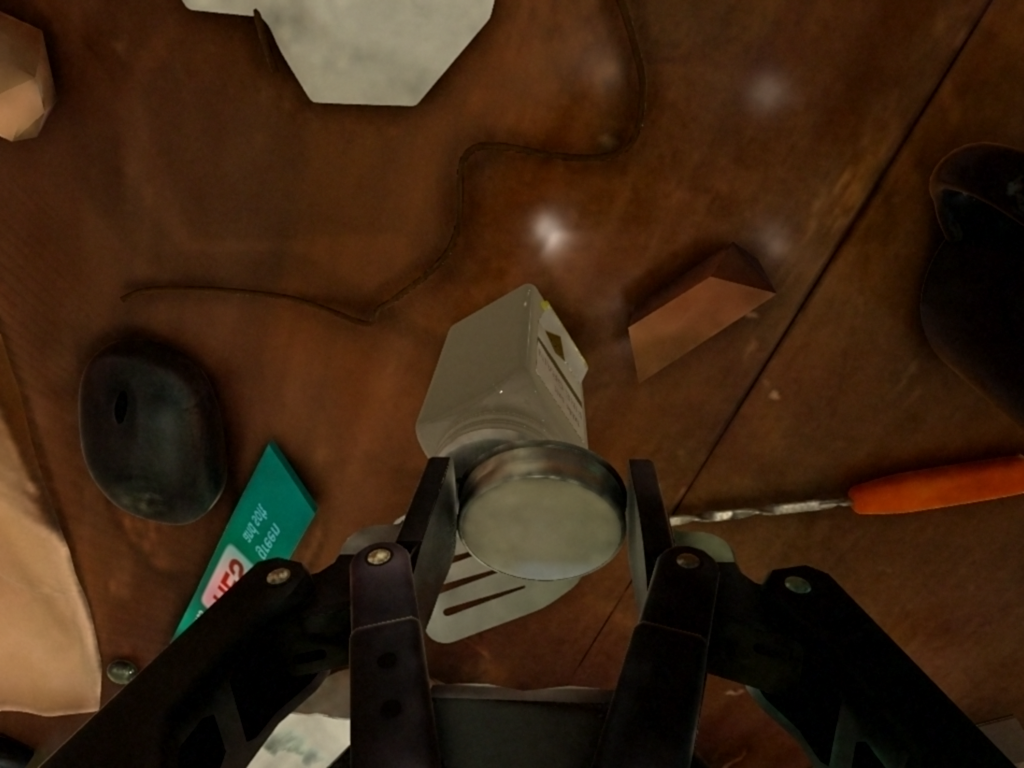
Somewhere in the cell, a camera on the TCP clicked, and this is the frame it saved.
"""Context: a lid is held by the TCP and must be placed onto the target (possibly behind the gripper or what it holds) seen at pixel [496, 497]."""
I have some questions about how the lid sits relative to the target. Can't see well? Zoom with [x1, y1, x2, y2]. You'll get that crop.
[340, 308, 800, 768]
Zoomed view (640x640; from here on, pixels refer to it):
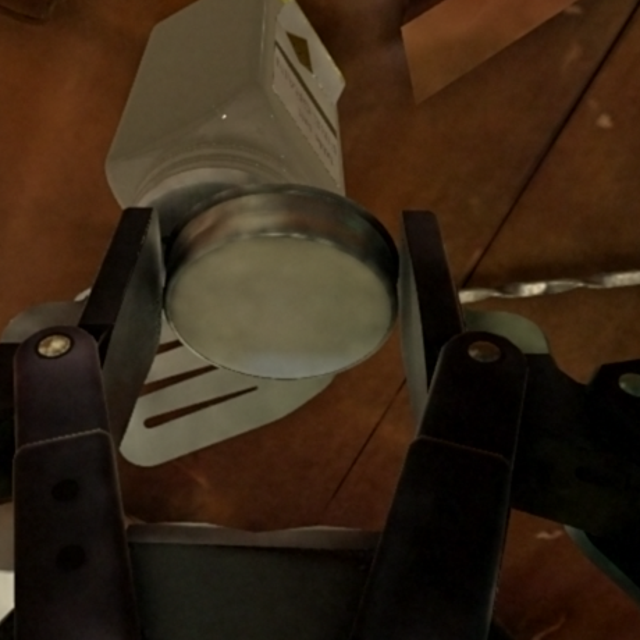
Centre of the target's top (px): x=217, y=263
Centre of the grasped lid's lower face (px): x=281, y=265
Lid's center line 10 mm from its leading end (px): x=279, y=308
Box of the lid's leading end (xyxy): [165, 180, 399, 338]
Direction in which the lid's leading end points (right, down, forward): [0.06, -0.63, 0.78]
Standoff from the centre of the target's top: 7 mm
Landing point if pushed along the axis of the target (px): x=281, y=244
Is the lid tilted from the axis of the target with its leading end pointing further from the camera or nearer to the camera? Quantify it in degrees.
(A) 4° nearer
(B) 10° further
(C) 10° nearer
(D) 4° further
C
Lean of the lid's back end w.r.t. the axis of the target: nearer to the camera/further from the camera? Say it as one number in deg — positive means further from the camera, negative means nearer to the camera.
10
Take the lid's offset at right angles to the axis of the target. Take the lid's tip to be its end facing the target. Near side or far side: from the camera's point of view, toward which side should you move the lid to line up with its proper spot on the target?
Far side
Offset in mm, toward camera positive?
6 mm
